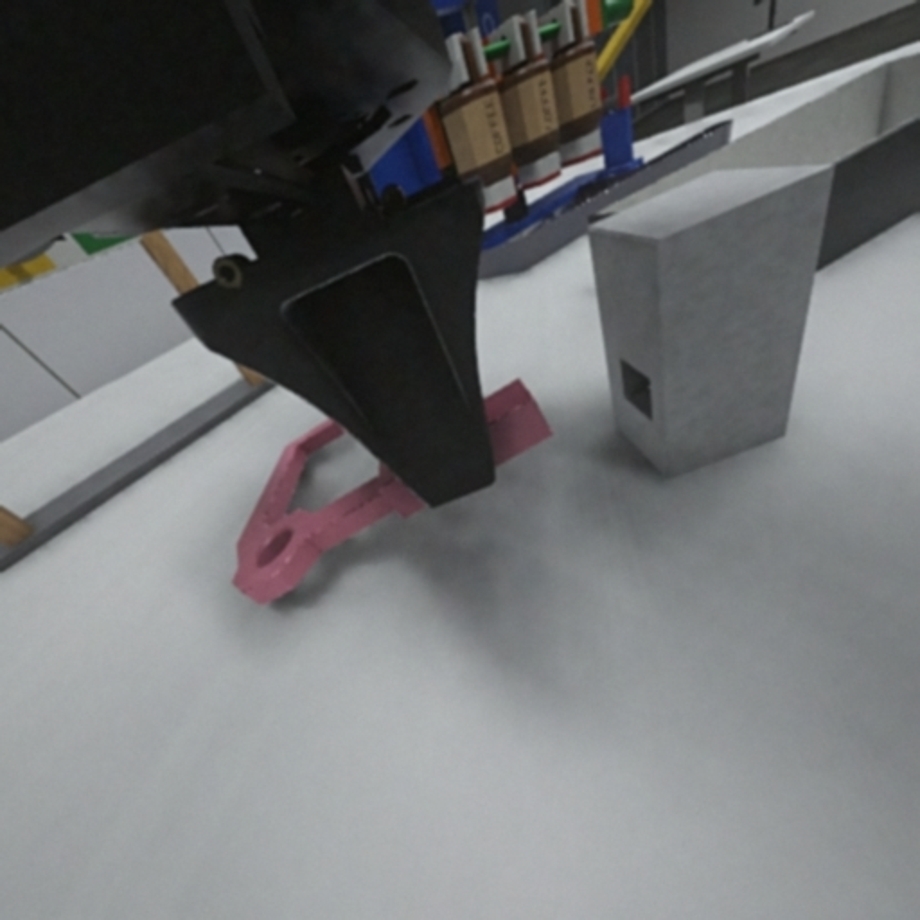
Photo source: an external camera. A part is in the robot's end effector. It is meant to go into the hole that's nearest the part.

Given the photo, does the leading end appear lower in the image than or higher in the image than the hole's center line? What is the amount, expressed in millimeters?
6.6 mm higher
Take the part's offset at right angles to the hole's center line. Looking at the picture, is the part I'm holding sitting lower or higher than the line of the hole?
higher
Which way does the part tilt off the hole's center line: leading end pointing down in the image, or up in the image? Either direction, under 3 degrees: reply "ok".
Up
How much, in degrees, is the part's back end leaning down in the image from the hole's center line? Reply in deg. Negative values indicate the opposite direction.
8
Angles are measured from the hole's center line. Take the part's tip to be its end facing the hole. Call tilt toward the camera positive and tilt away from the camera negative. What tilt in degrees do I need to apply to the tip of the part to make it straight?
-5°
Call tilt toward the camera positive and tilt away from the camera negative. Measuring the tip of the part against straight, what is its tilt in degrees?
+5°
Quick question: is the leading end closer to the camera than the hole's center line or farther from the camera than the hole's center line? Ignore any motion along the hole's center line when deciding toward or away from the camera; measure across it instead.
Closer
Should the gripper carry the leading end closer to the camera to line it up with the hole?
No
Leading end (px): (535, 405)
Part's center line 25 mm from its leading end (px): (463, 447)
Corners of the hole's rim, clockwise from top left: (619, 357), (649, 379), (652, 422), (624, 397)
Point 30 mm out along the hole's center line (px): (541, 426)
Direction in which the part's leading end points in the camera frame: [0.85, -0.49, -0.17]
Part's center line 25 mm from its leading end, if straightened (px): (457, 437)
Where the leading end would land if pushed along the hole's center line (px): (632, 366)
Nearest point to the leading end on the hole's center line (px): (542, 426)
